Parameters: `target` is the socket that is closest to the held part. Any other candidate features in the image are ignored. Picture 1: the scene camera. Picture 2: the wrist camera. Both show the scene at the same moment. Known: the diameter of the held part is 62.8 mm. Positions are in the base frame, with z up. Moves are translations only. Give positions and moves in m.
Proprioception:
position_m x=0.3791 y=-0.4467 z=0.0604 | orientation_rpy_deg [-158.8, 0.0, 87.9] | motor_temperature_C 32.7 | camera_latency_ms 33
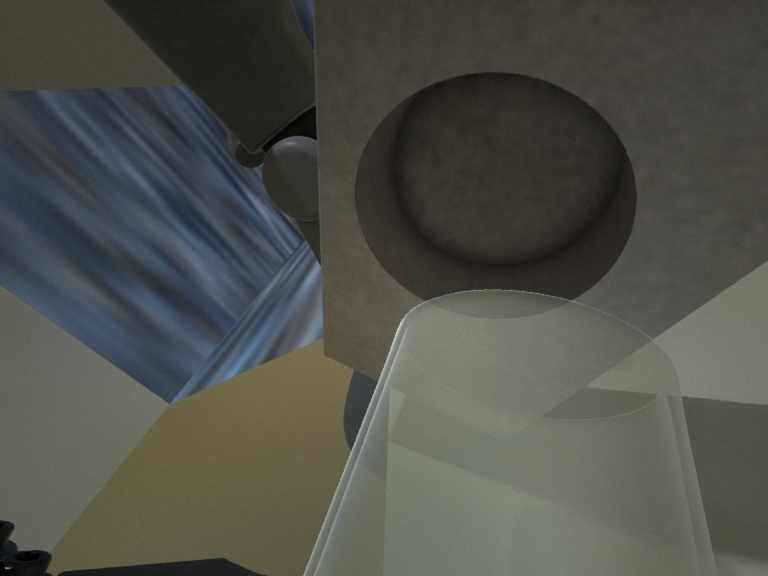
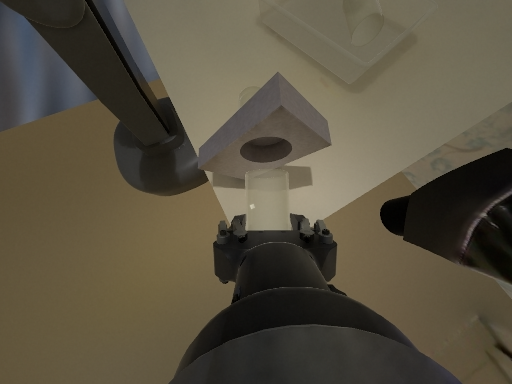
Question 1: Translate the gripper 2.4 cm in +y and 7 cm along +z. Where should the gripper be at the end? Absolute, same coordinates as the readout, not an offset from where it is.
x=0.3791 y=-0.4227 z=0.1304
